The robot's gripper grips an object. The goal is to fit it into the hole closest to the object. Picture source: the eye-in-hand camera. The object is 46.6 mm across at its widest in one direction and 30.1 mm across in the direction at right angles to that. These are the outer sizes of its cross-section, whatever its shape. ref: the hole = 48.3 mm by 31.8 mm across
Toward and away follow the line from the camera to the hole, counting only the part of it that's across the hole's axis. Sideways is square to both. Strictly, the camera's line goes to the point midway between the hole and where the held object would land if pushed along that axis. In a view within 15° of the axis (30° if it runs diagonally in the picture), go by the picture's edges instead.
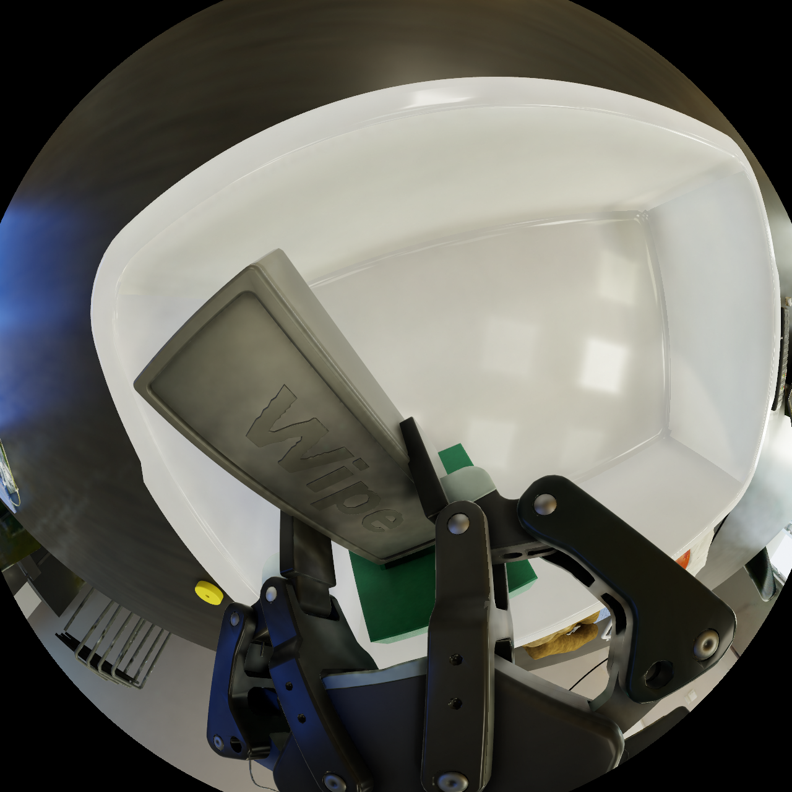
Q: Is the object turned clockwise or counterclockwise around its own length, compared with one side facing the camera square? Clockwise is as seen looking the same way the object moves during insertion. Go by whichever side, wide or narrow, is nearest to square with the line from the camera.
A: Clockwise
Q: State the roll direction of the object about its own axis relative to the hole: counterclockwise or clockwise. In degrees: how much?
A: 4° clockwise
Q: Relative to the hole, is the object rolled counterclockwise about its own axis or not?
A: No
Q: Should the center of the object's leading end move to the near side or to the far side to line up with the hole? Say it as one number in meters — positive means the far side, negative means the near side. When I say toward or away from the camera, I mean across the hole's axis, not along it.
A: +0.0004
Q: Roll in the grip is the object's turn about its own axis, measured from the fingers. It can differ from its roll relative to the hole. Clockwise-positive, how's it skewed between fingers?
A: +2°
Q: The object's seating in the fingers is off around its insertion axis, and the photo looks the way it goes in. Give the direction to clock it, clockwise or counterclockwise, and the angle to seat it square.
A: counterclockwise, 2°
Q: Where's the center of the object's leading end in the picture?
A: [415, 523]
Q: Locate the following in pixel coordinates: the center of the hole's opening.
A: [418, 527]
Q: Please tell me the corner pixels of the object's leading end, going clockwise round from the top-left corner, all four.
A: [370, 515], [449, 479], [469, 530], [378, 566]
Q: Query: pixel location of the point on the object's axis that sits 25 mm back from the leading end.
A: [390, 502]
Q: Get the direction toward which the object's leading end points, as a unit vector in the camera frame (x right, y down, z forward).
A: [0.47, 0.67, 0.58]
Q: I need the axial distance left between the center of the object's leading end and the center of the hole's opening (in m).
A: 0.0066
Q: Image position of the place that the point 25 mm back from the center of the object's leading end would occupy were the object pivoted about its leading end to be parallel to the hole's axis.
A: [403, 499]
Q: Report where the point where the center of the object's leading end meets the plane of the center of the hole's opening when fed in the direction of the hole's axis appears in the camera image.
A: [418, 528]
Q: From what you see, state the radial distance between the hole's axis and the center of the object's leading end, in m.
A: 0.0006
